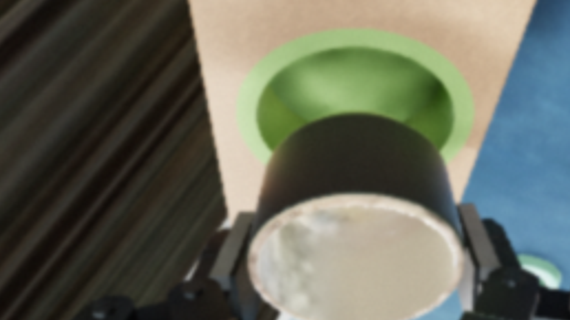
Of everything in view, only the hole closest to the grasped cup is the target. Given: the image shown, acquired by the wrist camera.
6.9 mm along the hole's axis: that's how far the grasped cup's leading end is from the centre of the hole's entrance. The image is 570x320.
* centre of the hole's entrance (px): (356, 124)
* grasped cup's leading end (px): (356, 167)
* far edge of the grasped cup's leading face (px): (356, 218)
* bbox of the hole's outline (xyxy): [256, 46, 453, 183]
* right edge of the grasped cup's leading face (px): (432, 167)
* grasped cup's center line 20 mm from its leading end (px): (356, 213)
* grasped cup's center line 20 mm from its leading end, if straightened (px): (357, 219)
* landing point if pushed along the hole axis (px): (356, 151)
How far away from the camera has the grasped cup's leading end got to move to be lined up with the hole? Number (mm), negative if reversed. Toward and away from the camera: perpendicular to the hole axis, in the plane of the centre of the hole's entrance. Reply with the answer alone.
-13.0
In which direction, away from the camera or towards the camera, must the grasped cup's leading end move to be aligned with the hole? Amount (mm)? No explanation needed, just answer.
13.0 mm towards
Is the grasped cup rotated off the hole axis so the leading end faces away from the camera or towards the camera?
away
